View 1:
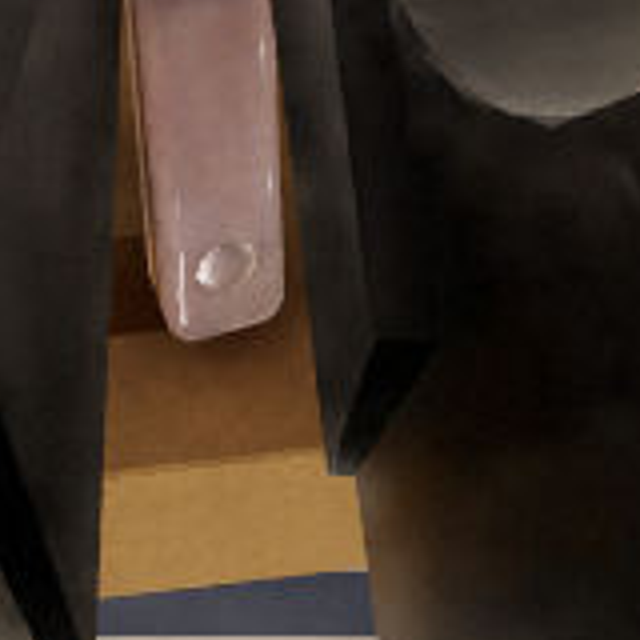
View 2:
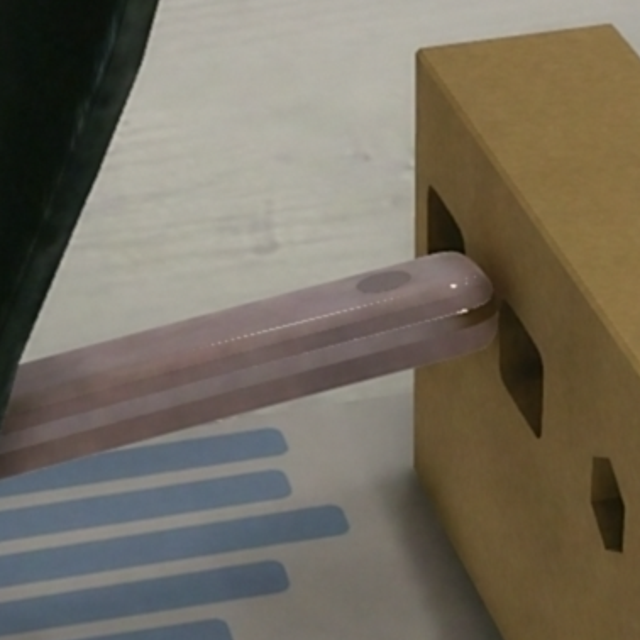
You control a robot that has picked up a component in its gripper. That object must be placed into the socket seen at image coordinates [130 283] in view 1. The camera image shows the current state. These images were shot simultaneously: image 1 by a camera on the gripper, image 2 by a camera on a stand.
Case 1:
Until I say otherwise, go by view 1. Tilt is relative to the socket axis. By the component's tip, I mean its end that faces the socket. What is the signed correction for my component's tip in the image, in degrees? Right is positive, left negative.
2°

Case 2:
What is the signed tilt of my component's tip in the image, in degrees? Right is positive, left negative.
-2°

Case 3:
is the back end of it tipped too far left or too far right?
right

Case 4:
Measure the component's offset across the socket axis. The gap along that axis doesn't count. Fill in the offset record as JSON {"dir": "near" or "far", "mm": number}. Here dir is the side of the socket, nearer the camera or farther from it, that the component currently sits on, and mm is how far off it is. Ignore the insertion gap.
{"dir": "near", "mm": 5}

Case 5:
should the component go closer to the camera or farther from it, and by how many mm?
farther from the camera, 5 mm

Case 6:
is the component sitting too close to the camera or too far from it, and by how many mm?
too close to the camera, 5 mm

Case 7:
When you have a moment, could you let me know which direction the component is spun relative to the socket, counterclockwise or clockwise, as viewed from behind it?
Counterclockwise

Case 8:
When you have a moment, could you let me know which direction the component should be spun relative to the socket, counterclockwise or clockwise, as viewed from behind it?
Clockwise

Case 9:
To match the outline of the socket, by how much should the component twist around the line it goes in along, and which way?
Clockwise, 13°.

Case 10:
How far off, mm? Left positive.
-8 mm

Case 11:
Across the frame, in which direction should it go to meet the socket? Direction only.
left

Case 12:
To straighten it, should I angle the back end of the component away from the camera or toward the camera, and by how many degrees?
Toward the camera, 8 degrees

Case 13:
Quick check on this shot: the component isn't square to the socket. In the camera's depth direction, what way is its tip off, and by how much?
Toward the camera, 8°
